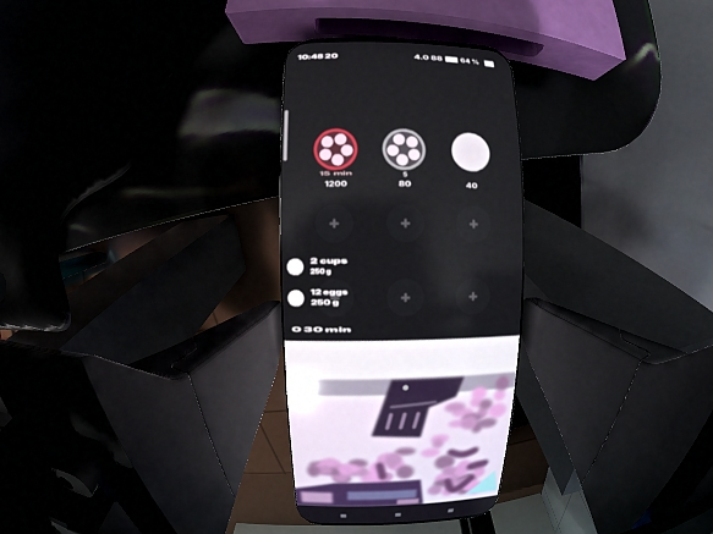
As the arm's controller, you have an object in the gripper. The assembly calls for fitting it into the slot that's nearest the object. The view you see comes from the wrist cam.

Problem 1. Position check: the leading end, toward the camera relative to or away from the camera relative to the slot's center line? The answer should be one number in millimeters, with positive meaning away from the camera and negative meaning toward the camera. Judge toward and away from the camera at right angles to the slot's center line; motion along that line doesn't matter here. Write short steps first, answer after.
Leading end at [400, 42], slot at [432, 32]
Gap along the axis ≈ 2.2 mm
Pushed straight in, it lands at [400, 36]
Its miss has a component of 4.8 px away from the camera
Scale that way ≈ 1.6 px/mm
Offset = 4.8 / 1.6 = 3.0 mm
Answer: 3.0

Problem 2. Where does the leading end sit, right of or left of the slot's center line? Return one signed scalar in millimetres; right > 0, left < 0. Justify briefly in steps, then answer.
Leading end at [400, 42], slot at [432, 32]
Gap along the axis ≈ 2.2 mm
Pushed straight in, it lands at [400, 36]
Its miss has a component of 32.3 px left
Scale that way ≈ 3.15 px/mm
Offset = 32.3 / 3.15 = 10.3 mm
Answer: -10.3

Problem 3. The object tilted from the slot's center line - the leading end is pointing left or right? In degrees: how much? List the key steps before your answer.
Leading end at [400, 42]
50 mm back along its center line: [405, 191]
If it were straight, that would be at [396, 191]
The difference has a component of 9.3 px right
At about 3.43 px/mm, that's 9.3 / 3.43 = 2.7 mm
Its tail end leans asin(2.7 / 50) = 3° that way, so its leading end points left
Answer: 3° left
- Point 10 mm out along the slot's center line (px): [433, 58]
